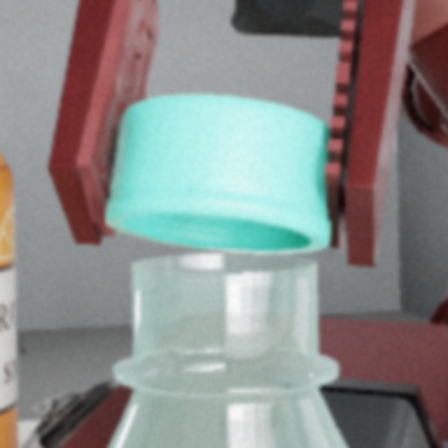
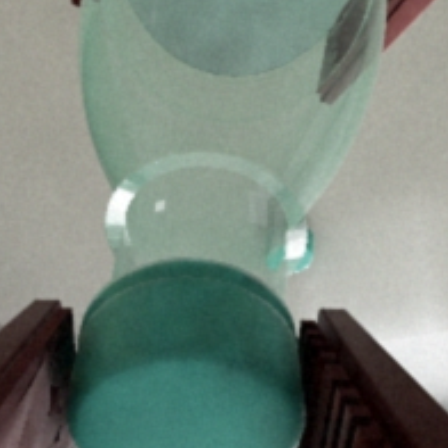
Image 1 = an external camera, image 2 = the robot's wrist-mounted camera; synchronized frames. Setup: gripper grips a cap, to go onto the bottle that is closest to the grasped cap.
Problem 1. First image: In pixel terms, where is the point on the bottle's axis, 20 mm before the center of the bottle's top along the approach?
(223,229)

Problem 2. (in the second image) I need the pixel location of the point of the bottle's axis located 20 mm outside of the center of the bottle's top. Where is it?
(191,343)

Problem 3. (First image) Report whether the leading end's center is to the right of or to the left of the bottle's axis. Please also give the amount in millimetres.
Left, 1 mm

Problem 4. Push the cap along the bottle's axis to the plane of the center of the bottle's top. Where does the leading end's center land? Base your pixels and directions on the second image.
(199,253)

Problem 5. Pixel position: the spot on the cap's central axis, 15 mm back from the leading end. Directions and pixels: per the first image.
(226,135)

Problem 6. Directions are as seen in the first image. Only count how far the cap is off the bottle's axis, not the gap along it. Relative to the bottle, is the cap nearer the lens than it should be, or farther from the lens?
Nearer

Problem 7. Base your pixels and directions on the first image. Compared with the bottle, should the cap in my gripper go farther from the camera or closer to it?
It should go farther from the camera.

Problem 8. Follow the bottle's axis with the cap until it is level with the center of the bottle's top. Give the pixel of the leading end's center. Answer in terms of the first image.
(218,365)

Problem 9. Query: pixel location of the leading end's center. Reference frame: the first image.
(216,233)

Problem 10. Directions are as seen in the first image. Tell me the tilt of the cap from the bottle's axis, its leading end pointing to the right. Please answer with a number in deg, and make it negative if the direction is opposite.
-7

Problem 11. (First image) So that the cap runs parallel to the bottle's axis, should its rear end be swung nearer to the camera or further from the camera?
Nearer

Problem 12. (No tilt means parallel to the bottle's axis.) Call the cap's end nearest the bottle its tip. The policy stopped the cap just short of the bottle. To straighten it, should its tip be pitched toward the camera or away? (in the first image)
Its tip should be pitched away from the camera.

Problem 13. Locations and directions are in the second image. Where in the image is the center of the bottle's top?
(203,244)

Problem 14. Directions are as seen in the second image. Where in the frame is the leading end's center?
(187,349)

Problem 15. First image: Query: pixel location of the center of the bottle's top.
(225,362)

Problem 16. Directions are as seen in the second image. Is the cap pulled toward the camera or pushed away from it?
pushed

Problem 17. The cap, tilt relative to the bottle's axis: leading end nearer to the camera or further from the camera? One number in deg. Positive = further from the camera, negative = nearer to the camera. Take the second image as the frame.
15

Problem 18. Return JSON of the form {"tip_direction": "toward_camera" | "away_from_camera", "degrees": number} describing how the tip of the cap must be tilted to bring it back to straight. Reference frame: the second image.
{"tip_direction": "toward_camera", "degrees": 15}
